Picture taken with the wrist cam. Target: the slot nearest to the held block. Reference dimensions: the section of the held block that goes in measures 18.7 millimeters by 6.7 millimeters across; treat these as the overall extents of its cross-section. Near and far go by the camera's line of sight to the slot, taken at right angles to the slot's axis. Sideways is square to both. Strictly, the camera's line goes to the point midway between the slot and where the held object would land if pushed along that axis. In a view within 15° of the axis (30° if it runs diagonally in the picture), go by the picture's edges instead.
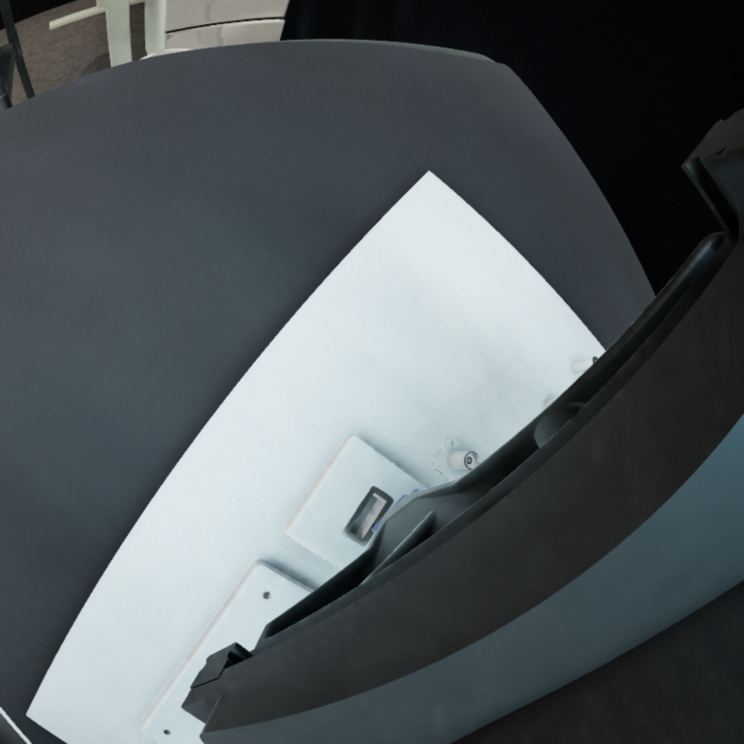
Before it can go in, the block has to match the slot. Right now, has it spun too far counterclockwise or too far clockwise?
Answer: clockwise
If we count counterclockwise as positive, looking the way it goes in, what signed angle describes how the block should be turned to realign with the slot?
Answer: 14°
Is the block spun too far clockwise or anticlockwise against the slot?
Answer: clockwise
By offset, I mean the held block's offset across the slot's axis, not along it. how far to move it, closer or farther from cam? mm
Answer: closer, 2.1 mm
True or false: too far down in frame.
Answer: False
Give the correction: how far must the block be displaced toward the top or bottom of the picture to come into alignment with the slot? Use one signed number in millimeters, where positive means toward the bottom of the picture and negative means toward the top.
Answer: +3.0 mm
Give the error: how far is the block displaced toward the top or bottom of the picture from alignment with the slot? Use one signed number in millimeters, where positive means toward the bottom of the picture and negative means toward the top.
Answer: -3.0 mm
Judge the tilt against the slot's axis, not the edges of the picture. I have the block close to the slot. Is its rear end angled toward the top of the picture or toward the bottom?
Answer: Top
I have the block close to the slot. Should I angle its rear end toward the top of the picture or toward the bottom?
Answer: Bottom
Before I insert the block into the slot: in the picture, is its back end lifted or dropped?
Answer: Lifted
